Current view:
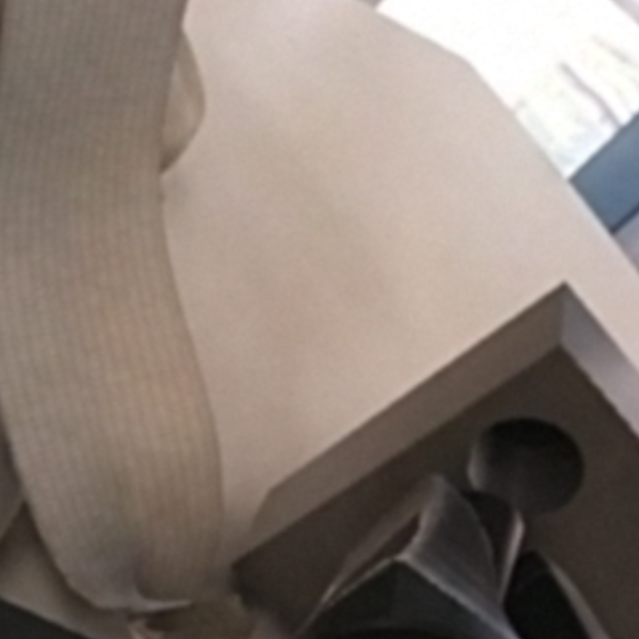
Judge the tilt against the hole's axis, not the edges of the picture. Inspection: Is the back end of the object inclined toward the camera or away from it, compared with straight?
The back end is inclined 7° away from the camera.

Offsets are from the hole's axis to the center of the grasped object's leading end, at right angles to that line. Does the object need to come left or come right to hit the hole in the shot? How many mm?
Right, 6.1 mm

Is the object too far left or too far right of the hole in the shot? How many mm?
Left, 6.1 mm

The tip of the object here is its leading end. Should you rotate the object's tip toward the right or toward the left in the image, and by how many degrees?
Toward the left, 5°

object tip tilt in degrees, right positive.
5

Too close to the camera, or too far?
Too far.
